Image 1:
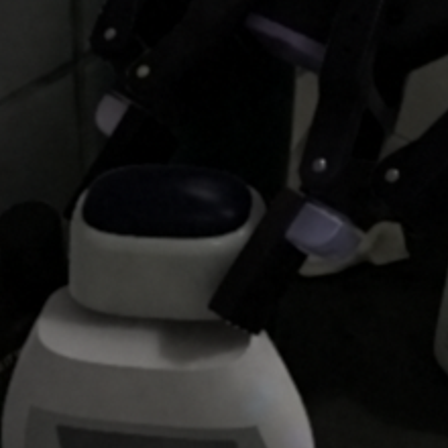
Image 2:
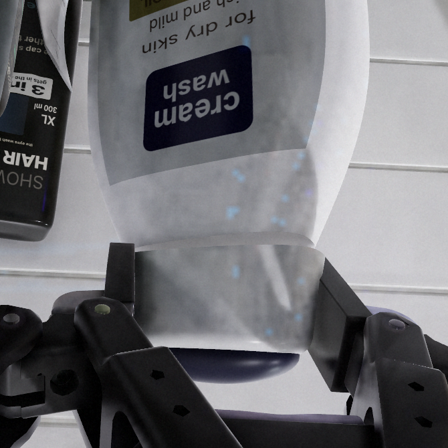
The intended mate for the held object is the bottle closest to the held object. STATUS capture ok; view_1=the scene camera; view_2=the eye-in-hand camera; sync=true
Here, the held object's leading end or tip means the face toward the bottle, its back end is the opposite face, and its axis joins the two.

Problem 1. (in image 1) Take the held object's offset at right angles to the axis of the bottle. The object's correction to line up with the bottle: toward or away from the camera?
Toward
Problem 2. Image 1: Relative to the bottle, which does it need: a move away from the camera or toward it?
toward
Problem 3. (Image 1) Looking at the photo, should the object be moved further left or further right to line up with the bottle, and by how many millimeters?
Further left, 8.8 mm
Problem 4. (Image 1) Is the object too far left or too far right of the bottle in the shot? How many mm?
Right, 8.8 mm
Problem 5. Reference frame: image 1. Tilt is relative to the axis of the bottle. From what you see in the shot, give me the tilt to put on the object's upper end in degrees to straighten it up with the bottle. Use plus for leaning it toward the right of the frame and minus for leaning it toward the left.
4°
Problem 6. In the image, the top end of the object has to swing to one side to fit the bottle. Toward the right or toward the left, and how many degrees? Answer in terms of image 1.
Toward the right, 4°
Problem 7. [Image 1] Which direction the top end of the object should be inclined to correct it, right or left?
It should be inclined to the right.
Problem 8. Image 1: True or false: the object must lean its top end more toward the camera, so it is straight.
False
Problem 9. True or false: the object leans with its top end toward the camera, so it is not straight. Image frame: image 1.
True
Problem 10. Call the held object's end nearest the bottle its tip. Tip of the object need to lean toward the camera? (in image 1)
Yes
